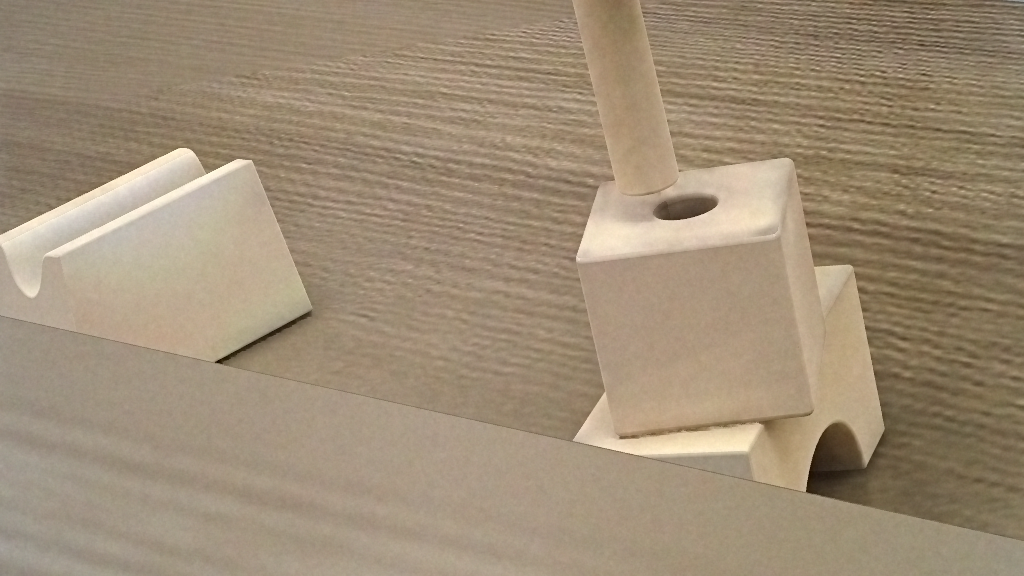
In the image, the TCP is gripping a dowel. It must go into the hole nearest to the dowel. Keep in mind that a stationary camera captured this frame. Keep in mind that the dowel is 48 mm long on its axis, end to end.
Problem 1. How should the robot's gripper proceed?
Move the dowel 4.6 mm right. Then slide it straight in.
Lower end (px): (648, 184)
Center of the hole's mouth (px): (685, 205)
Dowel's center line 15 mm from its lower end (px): (626, 89)
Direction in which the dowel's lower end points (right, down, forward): [0.23, 0.90, 0.38]

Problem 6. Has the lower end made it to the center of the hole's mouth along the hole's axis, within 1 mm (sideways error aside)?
No
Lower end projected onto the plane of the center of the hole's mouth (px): (655, 212)
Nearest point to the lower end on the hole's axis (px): (679, 177)
